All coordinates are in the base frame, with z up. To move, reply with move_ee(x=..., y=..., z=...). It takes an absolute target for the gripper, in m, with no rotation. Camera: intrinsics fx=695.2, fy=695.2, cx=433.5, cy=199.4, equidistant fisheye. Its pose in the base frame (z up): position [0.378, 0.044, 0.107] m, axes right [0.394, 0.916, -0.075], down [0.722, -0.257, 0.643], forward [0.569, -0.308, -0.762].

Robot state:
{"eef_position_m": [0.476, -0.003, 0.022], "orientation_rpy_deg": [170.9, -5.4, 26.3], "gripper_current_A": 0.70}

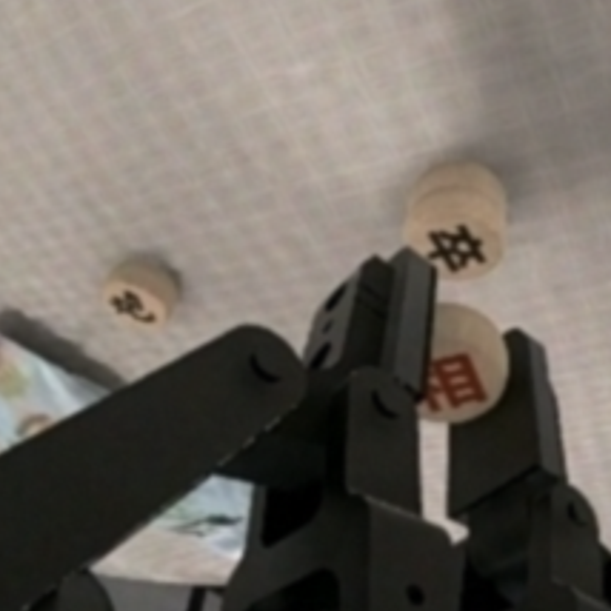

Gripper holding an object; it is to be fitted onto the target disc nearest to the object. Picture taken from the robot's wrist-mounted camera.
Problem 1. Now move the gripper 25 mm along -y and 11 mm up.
move_ee(x=0.476, y=-0.028, z=0.033)
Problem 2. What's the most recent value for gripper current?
0.70 A
